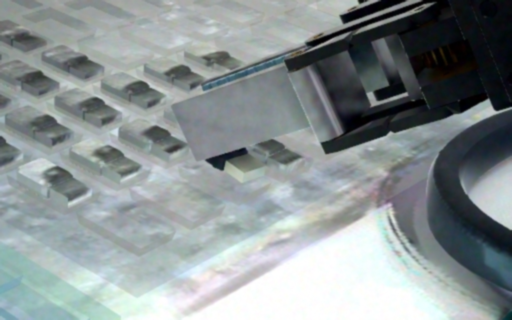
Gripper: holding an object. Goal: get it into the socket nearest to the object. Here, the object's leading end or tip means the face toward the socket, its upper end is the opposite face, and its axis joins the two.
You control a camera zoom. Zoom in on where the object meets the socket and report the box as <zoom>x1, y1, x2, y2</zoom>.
<zoom>120, 110, 270, 260</zoom>
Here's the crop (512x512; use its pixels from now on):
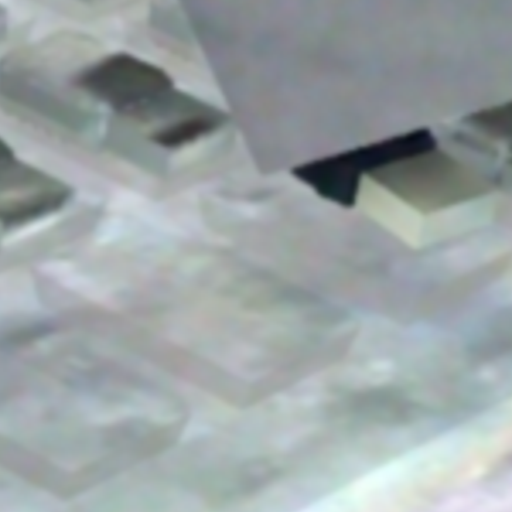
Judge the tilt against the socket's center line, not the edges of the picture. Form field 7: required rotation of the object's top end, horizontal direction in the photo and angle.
Left, 6°
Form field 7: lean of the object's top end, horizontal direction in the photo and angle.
Right, 6°
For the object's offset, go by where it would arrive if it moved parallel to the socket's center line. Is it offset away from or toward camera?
Toward
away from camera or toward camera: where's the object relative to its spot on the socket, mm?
toward camera, 8 mm
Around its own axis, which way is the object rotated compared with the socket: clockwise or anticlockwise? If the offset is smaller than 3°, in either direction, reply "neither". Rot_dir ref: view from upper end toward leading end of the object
clockwise
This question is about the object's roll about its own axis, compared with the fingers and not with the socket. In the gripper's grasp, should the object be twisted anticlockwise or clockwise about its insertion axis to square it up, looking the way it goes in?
Anticlockwise
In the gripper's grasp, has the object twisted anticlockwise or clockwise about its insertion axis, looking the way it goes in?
Clockwise
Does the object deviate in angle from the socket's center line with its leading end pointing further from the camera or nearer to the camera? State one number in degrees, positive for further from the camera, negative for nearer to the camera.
2
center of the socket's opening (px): x=355, y=214
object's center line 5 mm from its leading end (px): x=371, y=147
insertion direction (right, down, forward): [-0.09, 0.88, 0.46]
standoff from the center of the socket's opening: 8 mm
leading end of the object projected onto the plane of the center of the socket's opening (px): x=357, y=248
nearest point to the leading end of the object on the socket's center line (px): x=360, y=152
